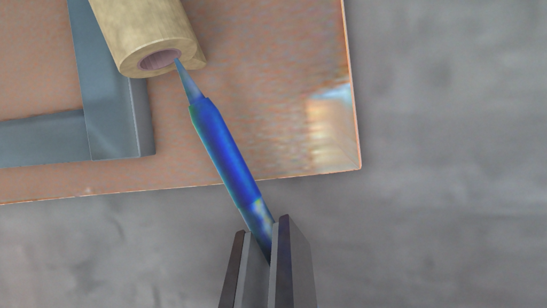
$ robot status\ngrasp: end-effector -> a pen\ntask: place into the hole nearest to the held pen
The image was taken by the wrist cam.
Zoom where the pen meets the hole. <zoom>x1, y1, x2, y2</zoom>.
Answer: <zoom>130, 30, 260, 160</zoom>
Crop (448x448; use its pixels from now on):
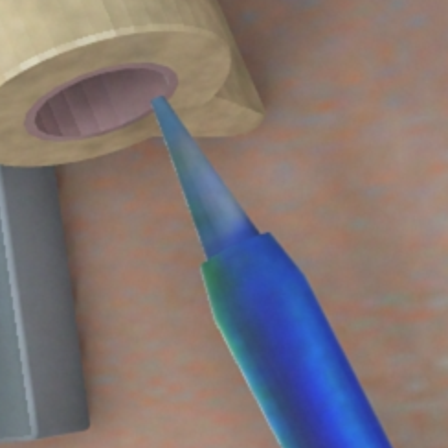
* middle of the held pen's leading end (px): [157, 99]
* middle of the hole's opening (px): [103, 103]
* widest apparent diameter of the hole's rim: 139 px
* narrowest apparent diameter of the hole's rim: 55 px
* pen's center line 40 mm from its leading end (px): [322, 418]
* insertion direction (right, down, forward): [-0.40, -0.92, 0.01]
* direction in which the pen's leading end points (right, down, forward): [-0.44, -0.89, -0.12]
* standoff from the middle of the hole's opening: 0.3 cm
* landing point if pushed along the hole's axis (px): [148, 78]

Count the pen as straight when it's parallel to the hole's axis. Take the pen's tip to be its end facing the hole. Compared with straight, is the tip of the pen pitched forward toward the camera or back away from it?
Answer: The tip is pitched forward toward the camera.

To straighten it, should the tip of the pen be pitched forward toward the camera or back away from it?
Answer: The tip should be pitched back away from the camera.

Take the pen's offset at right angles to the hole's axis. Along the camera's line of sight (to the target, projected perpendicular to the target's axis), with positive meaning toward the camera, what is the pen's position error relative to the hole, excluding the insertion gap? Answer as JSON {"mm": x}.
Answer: {"mm": 2}

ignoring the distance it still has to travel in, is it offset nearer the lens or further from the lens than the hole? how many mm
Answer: nearer the lens, 2 mm

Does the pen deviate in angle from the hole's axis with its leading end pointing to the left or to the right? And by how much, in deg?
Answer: left, 4°

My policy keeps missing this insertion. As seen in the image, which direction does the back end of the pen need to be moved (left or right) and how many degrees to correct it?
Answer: Left, 4 degrees
